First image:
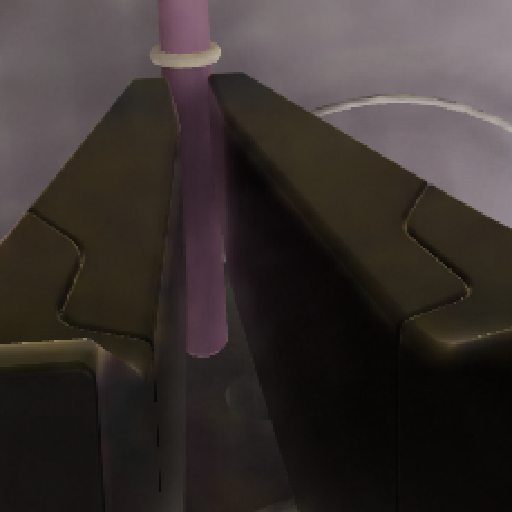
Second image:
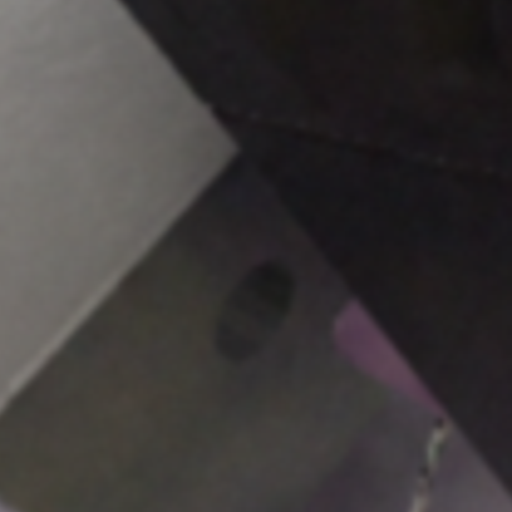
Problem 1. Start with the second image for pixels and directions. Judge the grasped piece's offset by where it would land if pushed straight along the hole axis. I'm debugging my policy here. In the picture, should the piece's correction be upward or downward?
Downward
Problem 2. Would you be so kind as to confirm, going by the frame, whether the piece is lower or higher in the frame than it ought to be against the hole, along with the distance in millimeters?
Higher, 3.0 mm
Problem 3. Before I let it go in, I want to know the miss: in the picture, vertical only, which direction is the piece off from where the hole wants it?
Up
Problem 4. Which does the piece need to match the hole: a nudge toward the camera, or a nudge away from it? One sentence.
It needs a nudge toward the camera.
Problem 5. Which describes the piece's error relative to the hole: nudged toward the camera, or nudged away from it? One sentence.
It's nudged away from the camera.
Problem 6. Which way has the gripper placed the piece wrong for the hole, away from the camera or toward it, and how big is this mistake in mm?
Away from the camera, 6.0 mm.
